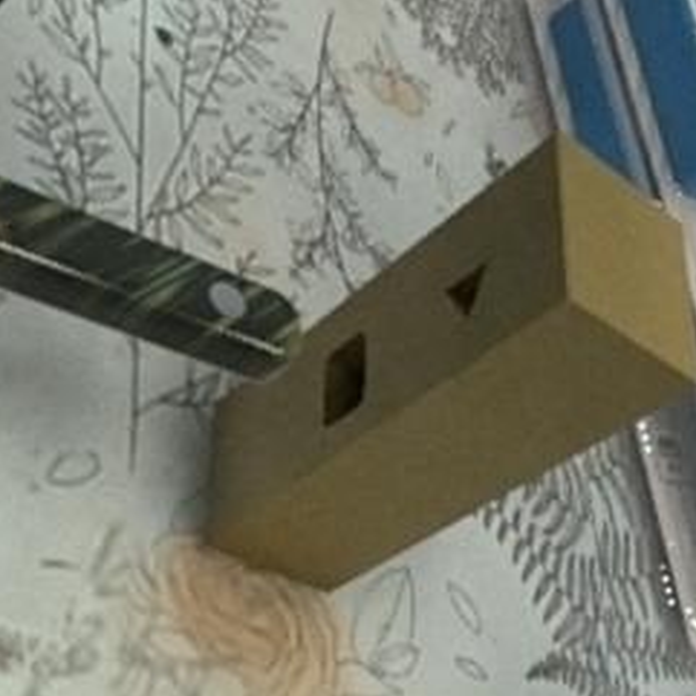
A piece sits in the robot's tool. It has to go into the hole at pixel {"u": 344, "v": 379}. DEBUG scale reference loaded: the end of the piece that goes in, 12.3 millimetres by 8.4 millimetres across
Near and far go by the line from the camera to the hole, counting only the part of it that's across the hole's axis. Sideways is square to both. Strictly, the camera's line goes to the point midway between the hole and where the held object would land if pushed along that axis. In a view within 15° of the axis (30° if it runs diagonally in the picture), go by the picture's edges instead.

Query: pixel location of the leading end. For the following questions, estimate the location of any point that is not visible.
[290, 346]
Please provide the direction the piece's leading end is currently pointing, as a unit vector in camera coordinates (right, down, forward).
[0.78, 0.19, 0.60]
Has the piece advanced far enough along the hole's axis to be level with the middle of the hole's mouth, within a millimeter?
no
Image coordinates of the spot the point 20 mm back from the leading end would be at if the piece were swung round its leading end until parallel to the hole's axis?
[172, 284]
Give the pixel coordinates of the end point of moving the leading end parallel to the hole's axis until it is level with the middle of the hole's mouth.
[379, 392]
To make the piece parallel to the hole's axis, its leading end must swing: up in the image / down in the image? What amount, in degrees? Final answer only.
down, 6°
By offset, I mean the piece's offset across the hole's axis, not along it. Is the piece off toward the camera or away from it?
toward
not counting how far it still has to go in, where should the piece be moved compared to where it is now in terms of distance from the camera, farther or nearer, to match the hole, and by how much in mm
farther, 11.4 mm
